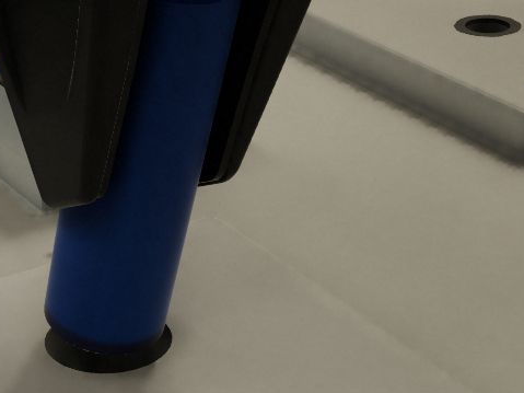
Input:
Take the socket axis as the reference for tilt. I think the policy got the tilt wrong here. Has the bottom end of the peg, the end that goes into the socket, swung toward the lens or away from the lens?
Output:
away
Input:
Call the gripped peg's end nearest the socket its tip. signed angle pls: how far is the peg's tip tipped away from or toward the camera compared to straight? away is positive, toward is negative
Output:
+8.8°
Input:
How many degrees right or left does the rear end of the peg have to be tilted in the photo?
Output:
11.1° left.
